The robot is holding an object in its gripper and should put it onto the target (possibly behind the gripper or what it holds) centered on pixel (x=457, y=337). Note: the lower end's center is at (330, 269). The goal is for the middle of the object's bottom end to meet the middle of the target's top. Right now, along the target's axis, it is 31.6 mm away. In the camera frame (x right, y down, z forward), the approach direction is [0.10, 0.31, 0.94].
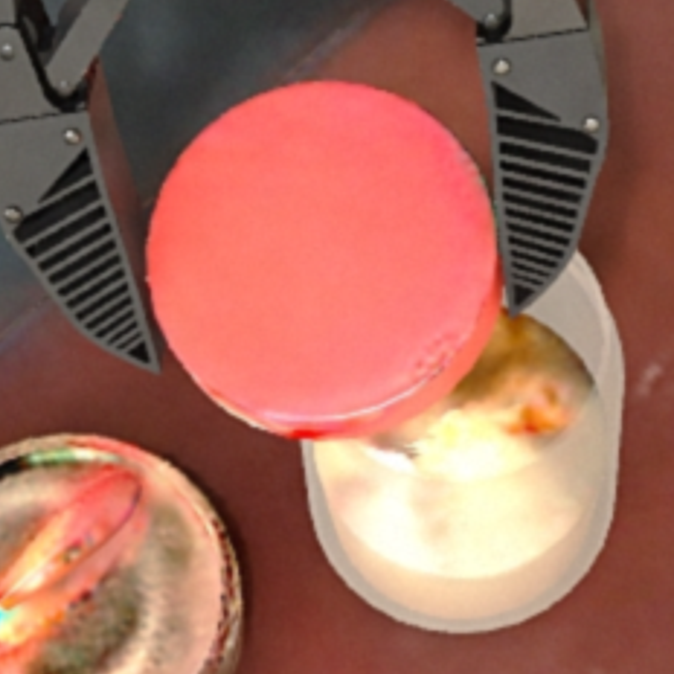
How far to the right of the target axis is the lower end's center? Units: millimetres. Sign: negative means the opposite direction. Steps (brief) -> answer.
Lower end at (330, 269), target at (457, 337)
Gap along the axis ≈ 31.6 mm
Pushed straight on, it lands at (335, 322)
Its miss has a component of 119.8 px left
Scale that way ≈ 4.74 px/mm
Offset = 119.8 / 4.74 = 25.3 mm
Answer: -25.3

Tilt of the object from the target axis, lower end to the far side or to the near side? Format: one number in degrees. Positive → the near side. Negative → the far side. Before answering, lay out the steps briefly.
Lower end at (330, 269)
10 mm back along its center line: (324, 257)
If it were straight, that would be at (328, 251)
The difference has a component of 5.3 px to the near side
At about 4.59 px/mm, that's 5.3 / 4.59 = 1.2 mm
Its top leans asin(1.2 / 10) = 7° that way, so its lower end points to the far side
Answer: -7

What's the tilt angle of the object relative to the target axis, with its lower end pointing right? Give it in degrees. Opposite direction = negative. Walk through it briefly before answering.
Lower end at (330, 269)
10 mm back along its center line: (324, 257)
If it were straight, that would be at (328, 251)
The difference has a component of 4.9 px left
At about 4.93 px/mm, that's 4.9 / 4.93 = 1.0 mm
Its top leans asin(1.0 / 10) = 6° that way, so its lower end points right
Answer: +6

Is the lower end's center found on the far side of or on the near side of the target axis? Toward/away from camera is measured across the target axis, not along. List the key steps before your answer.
Lower end at (330, 269), target at (457, 337)
Gap along the axis ≈ 31.6 mm
Pushed straight on, it lands at (335, 322)
Its miss has a component of 23.3 px to the far side
Scale that way ≈ 4.43 px/mm
Offset = 23.3 / 4.43 = 5.3 mm
Answer: far side

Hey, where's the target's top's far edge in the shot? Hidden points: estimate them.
(446, 195)

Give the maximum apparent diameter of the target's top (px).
304

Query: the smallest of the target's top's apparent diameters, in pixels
283

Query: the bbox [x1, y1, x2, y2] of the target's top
[305, 196, 609, 481]

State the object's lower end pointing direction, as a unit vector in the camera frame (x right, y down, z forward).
[0.19, 0.19, 0.96]

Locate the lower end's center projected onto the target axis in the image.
(455, 284)
